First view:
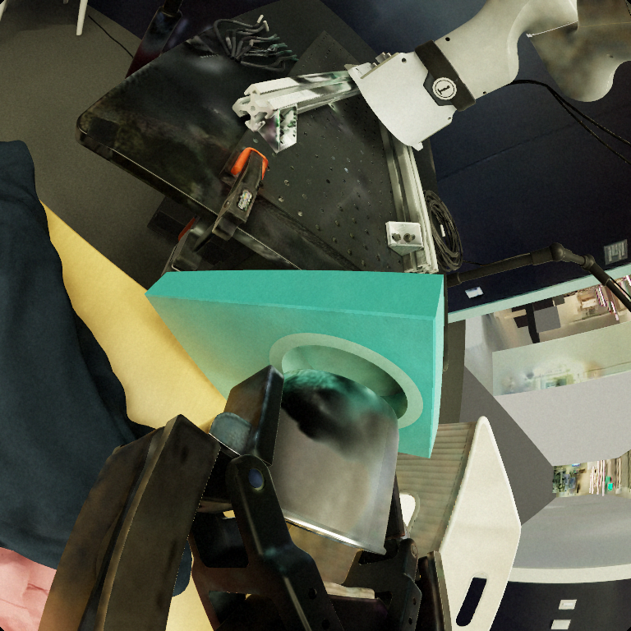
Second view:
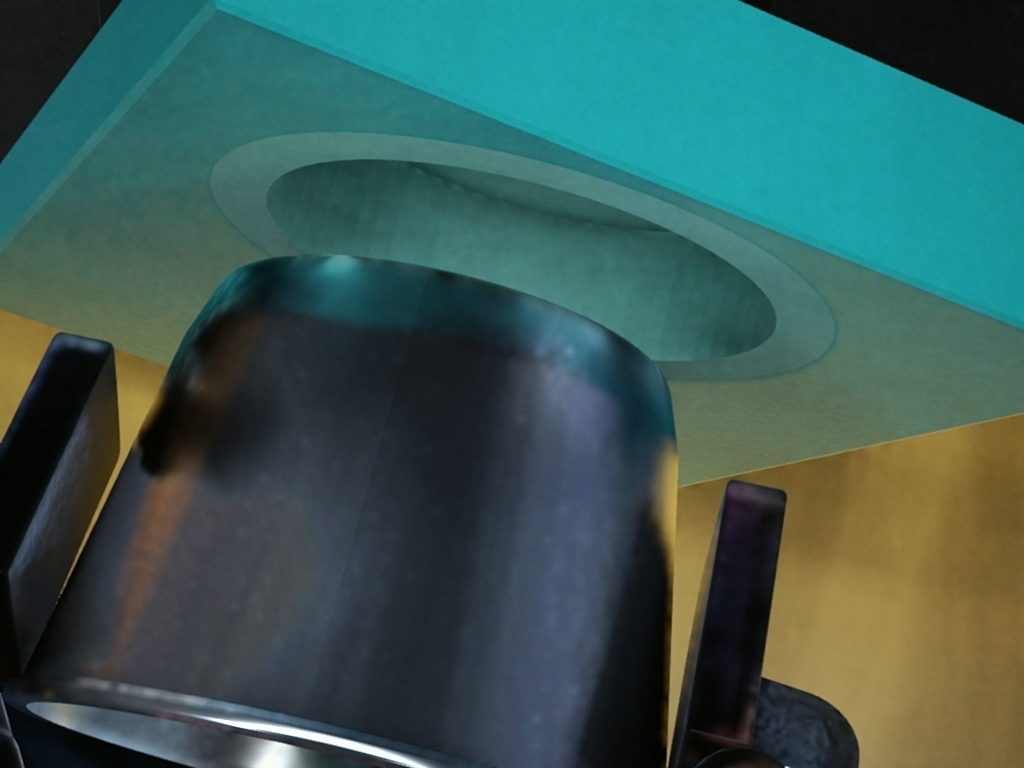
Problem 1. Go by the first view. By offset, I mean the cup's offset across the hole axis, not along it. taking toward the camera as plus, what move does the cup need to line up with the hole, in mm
-9.7 mm

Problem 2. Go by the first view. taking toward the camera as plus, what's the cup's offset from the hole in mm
+9.7 mm

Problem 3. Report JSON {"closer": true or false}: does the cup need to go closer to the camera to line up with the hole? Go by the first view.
{"closer": false}

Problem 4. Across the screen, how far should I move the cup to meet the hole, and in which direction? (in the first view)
0.7 mm to the left
